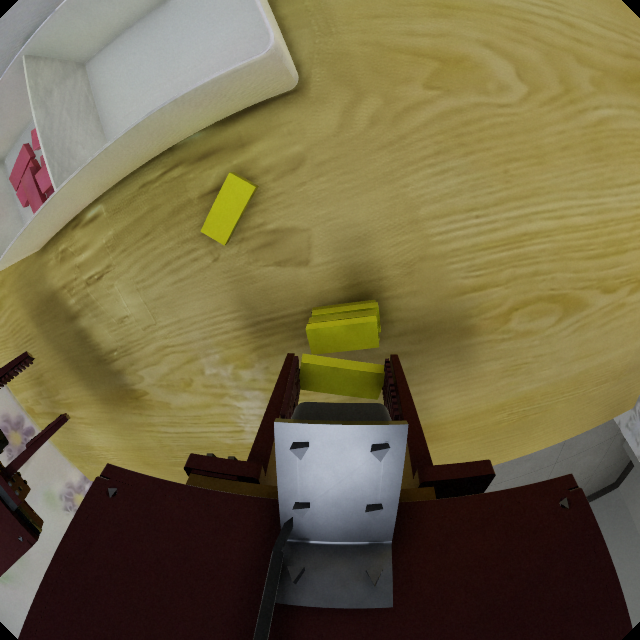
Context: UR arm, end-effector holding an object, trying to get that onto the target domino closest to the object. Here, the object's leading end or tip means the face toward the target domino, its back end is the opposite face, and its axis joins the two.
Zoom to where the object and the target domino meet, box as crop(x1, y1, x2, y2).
crop(290, 270, 410, 390)
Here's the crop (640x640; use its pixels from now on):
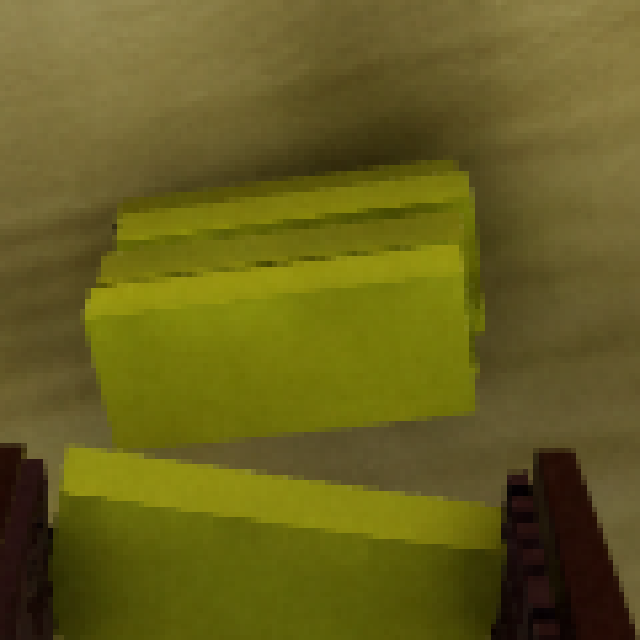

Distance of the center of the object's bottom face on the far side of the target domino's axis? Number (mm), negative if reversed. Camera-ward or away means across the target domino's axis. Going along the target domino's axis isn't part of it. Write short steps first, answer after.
Leading end at [275, 550], target domino at [282, 367]
Gap along the axis ≈ 33.7 mm
Pushed straight on, it lands at [281, 370]
Its miss has a component of 3.0 px to the far side
Scale that way ≈ 6.97 px/mm
Offset = 3.0 / 6.97 = 0.4 mm
=> 0.4

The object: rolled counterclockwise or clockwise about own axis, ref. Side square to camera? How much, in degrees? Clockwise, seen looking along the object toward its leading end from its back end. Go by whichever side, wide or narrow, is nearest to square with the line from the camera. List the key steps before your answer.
Across its leading end, its midline runs from [57, 518] to [488, 578]
Square to the camera, that would run from [57, 545] to [494, 552]
So it's rolled about 9° clockwise
=> clockwise, 9 degrees

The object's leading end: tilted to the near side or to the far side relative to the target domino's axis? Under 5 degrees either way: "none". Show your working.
If it were straight, the object would be seen about 40° from end-on
It's seen about 42° from end-on
Its back end leans 42 - 40 = 2° to the far side, so its leading end points to the near side
=> none

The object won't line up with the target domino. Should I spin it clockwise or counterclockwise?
Spin it 18° counterclockwise.

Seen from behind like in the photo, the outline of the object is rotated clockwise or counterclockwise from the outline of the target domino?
clockwise

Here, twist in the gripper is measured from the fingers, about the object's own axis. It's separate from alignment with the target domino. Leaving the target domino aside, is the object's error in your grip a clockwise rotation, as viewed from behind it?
Yes

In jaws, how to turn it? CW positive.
-9°

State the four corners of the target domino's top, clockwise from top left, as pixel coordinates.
[80, 316], [464, 270], [478, 415], [114, 455]

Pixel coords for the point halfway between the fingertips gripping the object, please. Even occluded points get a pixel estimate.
[278, 543]

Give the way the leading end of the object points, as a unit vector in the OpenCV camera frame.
[0.07, -0.53, 0.85]

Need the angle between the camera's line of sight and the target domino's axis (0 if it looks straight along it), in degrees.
33 degrees

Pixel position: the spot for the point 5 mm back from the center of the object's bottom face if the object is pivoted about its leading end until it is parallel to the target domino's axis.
[274, 582]
